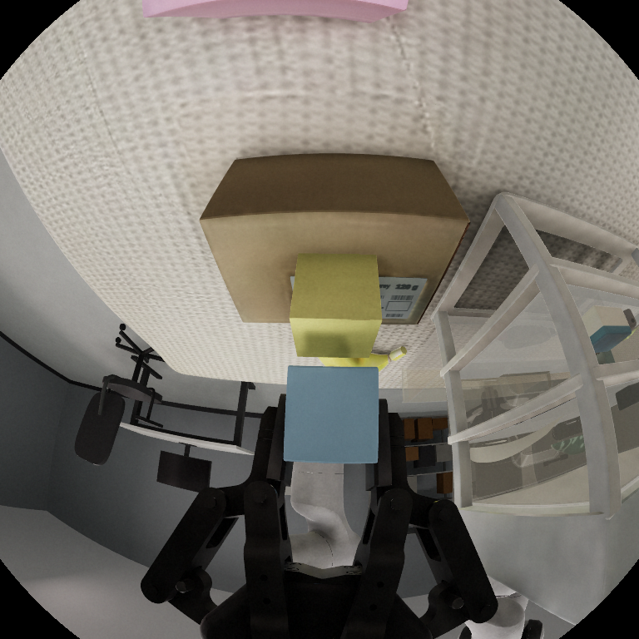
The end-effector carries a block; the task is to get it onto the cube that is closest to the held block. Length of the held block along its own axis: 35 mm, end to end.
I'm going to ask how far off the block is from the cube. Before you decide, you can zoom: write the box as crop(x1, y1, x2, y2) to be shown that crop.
crop(210, 250, 420, 460)
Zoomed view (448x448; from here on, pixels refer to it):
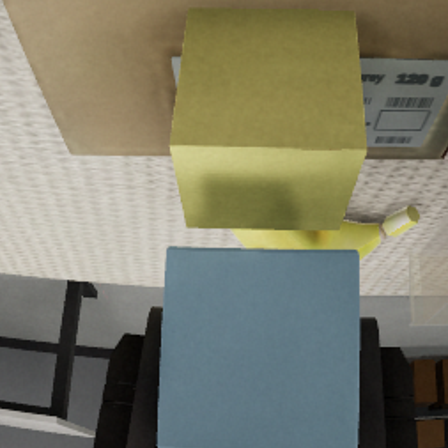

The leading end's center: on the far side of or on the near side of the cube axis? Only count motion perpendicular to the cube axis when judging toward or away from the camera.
Far side

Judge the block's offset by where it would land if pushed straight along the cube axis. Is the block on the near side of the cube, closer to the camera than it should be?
No

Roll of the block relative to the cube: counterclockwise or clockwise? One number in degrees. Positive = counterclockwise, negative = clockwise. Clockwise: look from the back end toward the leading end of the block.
1

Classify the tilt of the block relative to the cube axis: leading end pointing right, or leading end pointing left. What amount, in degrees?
0°

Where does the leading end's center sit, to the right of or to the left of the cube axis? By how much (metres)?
Left, 0.0004 m

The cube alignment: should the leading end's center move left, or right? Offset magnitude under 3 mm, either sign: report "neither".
neither

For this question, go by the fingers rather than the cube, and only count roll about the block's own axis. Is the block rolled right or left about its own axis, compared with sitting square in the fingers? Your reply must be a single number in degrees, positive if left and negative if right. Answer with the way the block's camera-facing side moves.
0

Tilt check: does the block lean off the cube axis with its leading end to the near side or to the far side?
Near side

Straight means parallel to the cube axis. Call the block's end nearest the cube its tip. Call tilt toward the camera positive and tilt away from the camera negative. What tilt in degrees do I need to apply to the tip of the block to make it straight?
-12°

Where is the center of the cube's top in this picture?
[265, 194]

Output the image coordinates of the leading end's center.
[262, 262]

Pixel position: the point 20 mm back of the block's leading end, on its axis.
[260, 363]

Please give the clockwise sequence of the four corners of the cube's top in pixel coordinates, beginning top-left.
[167, 145], [368, 150], [340, 232], [185, 228]

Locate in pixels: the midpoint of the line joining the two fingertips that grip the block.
[262, 358]

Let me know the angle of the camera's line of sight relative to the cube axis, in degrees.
62°

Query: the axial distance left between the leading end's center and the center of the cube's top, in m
0.0125 m

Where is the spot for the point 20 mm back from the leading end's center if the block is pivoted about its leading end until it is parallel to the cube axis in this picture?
[260, 361]

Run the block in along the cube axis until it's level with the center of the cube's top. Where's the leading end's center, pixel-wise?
[263, 206]

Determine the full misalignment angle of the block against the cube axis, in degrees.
12°

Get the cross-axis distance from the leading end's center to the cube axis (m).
0.0054 m
